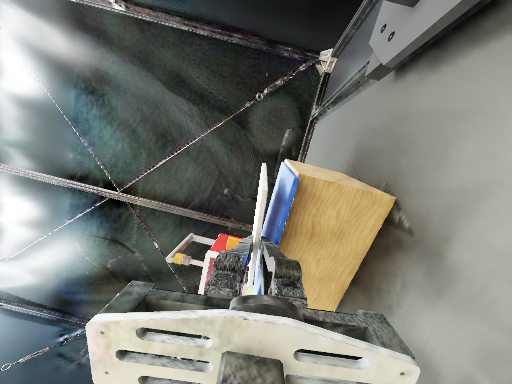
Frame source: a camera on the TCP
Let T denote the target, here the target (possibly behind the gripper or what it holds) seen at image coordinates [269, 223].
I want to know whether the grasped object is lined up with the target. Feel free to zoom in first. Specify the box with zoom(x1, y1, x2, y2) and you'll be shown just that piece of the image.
zoom(130, 74, 440, 384)
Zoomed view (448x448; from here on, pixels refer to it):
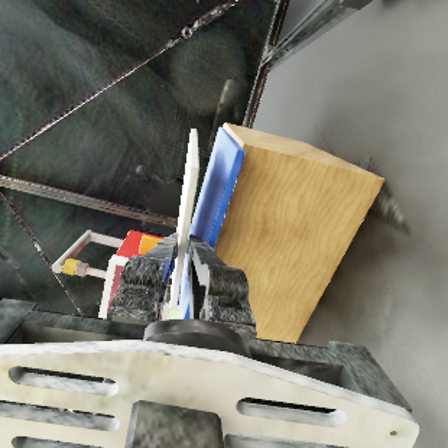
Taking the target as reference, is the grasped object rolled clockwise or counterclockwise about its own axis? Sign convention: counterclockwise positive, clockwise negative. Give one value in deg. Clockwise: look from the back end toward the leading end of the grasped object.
-7
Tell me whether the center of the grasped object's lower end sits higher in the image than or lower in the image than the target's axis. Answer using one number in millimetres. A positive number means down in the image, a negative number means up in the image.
-1.1
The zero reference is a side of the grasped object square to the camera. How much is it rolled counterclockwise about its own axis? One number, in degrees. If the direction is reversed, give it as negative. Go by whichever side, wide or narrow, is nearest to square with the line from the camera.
-33
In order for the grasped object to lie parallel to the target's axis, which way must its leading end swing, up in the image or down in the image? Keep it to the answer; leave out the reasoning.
Down
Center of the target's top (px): (201, 216)
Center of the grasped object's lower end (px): (187, 212)
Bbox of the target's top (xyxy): [175, 126, 237, 342]
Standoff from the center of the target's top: 14.7 mm
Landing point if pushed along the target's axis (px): (202, 215)
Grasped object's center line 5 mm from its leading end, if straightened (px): (182, 210)
